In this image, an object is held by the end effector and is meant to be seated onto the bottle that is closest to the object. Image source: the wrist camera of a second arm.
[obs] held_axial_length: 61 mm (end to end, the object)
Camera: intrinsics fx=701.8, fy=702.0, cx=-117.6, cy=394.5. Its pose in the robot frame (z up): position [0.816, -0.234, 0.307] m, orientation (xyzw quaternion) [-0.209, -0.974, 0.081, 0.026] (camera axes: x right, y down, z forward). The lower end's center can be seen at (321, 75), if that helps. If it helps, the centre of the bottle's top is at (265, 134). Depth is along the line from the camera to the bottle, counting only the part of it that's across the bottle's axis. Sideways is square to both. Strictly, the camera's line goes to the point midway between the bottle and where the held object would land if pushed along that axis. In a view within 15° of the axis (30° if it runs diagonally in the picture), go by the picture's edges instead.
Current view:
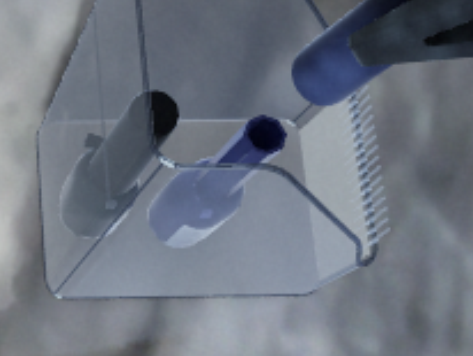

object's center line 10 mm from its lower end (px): (345, 57)
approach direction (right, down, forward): [-0.02, 0.17, 0.99]
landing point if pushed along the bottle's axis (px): (260, 135)
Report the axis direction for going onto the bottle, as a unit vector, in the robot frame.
[0.00, 0.00, -1.00]
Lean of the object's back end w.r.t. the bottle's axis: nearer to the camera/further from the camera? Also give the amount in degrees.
1° further
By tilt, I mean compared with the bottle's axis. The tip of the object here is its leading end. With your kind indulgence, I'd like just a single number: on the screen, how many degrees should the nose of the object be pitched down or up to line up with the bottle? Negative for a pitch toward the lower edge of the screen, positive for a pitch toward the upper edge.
-6°
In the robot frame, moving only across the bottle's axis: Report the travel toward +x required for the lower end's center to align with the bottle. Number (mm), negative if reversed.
-1.7
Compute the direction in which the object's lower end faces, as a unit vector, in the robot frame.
[0.06, -0.10, -0.99]
